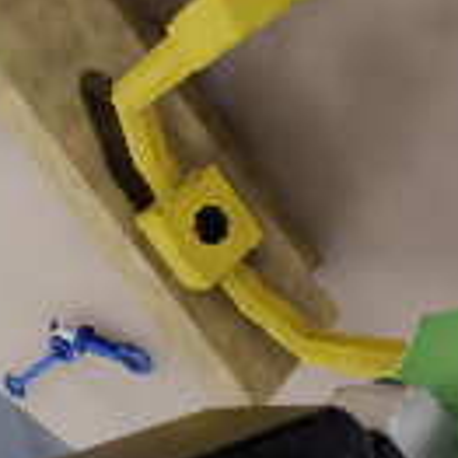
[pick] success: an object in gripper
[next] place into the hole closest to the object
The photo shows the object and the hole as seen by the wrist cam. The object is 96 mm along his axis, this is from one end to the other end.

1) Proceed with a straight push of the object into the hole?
Not yet. Swing the object's back end 2° toward the top of the picture, pivoting on its leading end. Move the object 15 mm toward the top of the picture and 1 mm nearer to the camera. Then push it straight in.
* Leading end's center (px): (189, 228)
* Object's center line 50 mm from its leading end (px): (273, 215)
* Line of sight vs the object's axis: 23°
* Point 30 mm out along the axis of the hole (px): (207, 165)
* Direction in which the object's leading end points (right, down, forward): [-0.45, 0.24, 0.86]
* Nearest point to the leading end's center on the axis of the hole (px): (169, 182)
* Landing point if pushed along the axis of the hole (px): (187, 229)
